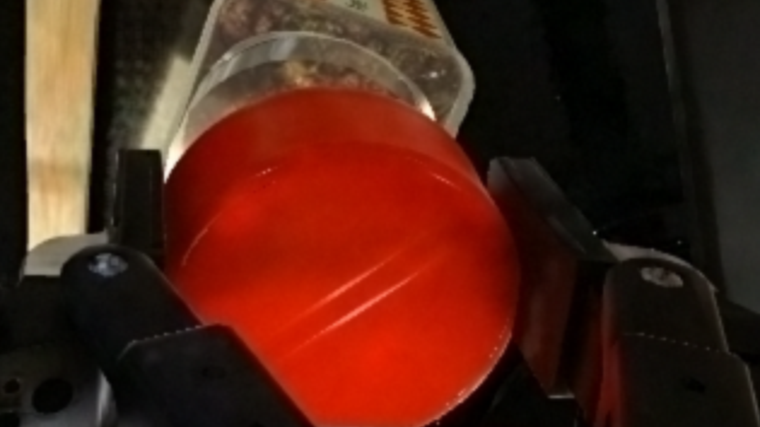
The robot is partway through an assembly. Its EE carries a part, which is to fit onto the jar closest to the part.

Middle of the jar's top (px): [299, 194]
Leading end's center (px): [316, 239]
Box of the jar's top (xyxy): [163, 59, 442, 319]
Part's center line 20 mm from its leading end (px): [337, 306]
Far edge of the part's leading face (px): [301, 376]
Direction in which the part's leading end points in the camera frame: [-0.02, -0.40, 0.92]
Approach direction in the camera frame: [0.17, -0.27, 0.95]
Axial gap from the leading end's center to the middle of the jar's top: 14 mm
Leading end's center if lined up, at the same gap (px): [296, 222]
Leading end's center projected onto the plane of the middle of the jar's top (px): [318, 210]
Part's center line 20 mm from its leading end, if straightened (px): [314, 291]
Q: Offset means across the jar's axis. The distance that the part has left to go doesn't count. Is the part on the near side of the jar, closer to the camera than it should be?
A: No
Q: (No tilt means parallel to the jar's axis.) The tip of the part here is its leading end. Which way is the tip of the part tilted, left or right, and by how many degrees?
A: Left, 10.7 degrees
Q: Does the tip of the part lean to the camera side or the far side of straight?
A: It leans to the camera side, by 7.1°.
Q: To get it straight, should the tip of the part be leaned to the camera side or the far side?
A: Lean it 7.1° to the far side.
